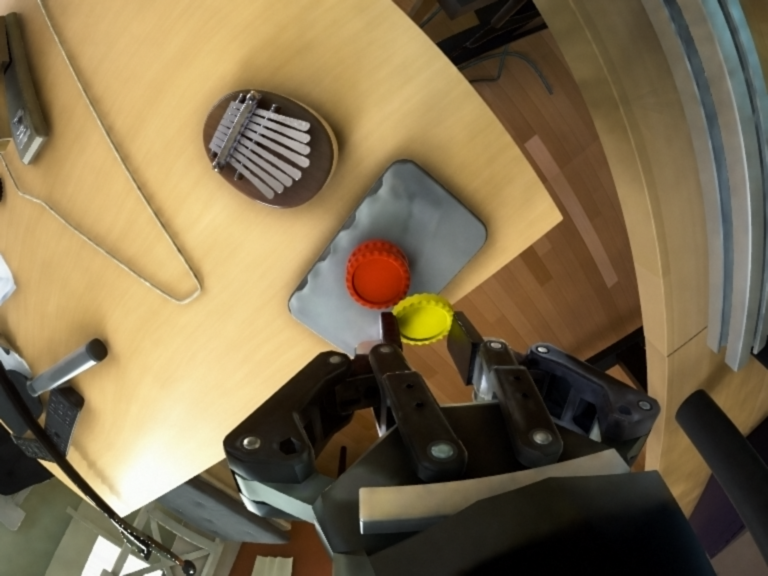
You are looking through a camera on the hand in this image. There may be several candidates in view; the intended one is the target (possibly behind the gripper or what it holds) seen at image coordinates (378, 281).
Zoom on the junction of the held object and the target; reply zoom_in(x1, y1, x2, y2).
zoom_in(310, 170, 580, 440)
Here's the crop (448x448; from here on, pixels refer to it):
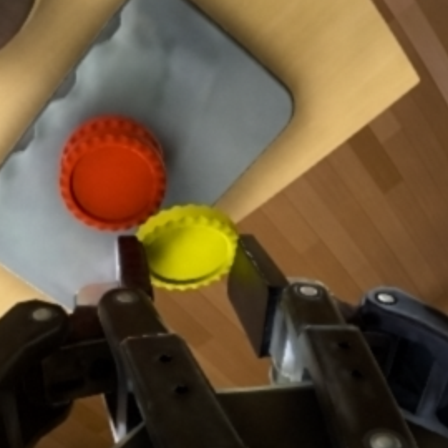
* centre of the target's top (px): [112, 185]
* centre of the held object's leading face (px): [185, 242]
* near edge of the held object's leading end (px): [185, 203]
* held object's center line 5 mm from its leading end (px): [187, 254]
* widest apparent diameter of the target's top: 107 px
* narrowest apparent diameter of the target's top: 96 px
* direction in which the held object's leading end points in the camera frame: [-0.06, -0.67, 0.74]
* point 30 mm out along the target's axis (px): [110, 236]
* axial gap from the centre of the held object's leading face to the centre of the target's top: 6.4 mm
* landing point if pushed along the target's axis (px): [183, 231]
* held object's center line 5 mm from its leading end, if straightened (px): [186, 250]
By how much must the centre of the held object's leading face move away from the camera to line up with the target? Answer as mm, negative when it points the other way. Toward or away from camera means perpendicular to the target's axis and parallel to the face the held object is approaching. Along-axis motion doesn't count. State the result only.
-17.6
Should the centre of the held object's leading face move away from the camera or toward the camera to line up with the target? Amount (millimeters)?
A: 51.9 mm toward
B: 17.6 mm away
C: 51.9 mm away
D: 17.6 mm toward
D
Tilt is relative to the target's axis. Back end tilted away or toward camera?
away
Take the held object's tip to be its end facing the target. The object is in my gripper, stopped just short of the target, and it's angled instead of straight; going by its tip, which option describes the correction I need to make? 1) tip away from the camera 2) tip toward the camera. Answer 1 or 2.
1
